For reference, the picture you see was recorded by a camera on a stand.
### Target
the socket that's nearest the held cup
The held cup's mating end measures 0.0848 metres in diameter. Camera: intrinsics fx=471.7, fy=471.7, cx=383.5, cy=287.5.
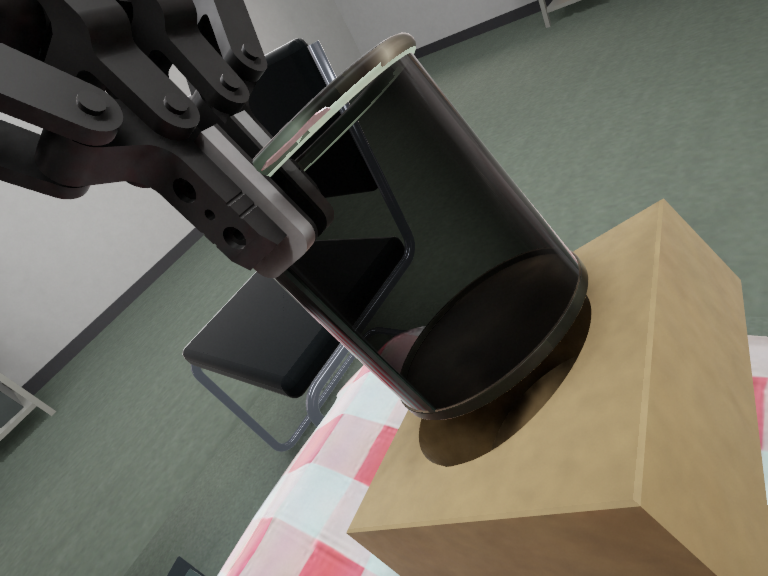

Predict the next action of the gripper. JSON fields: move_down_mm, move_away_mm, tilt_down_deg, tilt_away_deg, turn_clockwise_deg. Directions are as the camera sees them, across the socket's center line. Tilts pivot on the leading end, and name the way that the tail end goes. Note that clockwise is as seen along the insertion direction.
{"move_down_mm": 8.2, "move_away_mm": -0.3, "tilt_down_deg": 5, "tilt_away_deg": 5, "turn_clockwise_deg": 0}
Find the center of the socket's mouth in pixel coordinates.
(495, 368)
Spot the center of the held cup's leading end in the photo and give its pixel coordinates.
(486, 330)
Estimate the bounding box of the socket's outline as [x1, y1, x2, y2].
[418, 284, 591, 466]
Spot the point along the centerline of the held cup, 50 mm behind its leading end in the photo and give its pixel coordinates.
(399, 234)
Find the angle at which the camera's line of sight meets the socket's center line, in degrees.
66 deg
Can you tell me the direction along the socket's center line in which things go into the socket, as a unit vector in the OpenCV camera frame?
[0.74, 0.66, 0.14]
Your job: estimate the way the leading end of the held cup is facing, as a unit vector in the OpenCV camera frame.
[0.67, 0.71, 0.22]
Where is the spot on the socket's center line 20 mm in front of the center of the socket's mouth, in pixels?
(458, 334)
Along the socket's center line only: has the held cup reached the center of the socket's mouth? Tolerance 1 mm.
no
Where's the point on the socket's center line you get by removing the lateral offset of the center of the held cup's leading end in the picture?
(472, 346)
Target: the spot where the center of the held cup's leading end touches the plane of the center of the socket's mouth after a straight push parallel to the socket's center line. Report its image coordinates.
(509, 352)
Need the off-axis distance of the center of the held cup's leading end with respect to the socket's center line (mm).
8.2 mm
